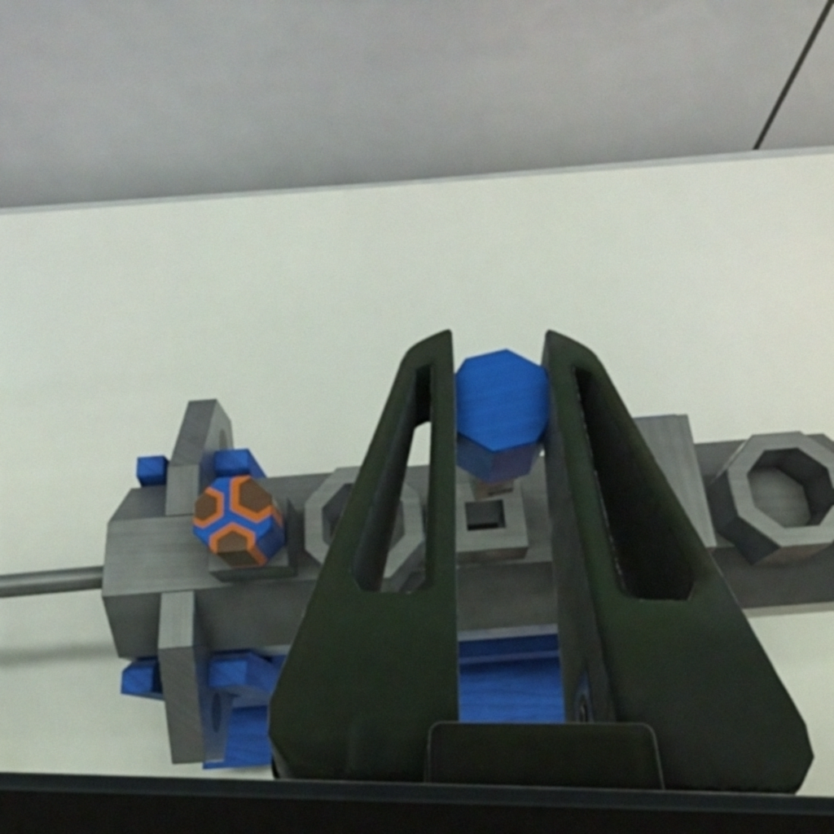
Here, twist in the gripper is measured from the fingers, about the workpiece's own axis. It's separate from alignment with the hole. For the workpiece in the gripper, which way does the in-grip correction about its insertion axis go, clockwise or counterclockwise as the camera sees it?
clockwise
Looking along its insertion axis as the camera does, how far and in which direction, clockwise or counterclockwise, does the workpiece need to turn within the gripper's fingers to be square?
It needs to turn 14.7° clockwise in the fingers.
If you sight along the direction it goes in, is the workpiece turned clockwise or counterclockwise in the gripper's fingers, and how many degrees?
Counterclockwise, 14.7 degrees
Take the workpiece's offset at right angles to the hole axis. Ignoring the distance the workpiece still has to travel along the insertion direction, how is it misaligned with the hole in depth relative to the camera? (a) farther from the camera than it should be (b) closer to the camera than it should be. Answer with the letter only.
a
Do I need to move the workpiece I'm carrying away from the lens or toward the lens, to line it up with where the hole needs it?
I need to move it toward the lens.
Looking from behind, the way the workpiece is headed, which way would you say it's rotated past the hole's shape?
Counterclockwise.
